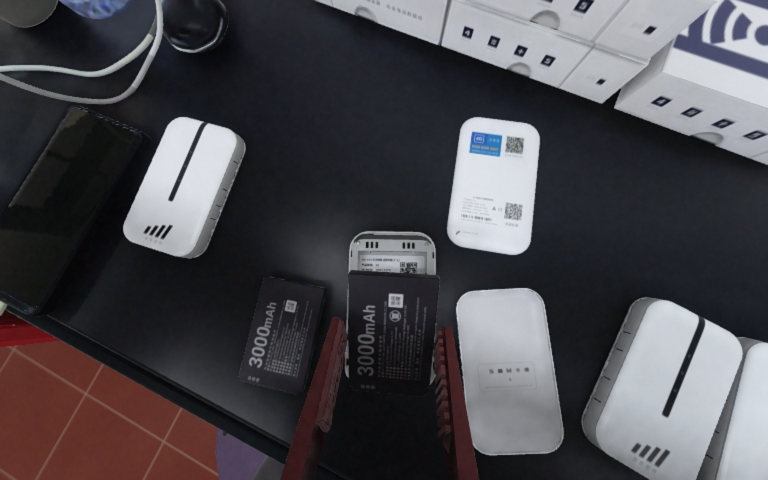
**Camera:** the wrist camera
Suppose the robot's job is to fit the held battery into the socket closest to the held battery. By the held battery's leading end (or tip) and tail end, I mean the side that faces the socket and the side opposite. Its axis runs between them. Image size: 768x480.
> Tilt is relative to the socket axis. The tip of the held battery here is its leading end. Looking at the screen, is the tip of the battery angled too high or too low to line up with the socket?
Too high

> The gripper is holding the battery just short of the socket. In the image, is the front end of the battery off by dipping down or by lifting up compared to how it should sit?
up

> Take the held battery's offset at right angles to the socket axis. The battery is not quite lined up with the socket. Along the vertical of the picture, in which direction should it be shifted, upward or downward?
Upward

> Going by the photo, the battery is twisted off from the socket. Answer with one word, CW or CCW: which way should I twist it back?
CCW

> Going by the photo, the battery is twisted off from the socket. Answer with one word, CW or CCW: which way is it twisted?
CW
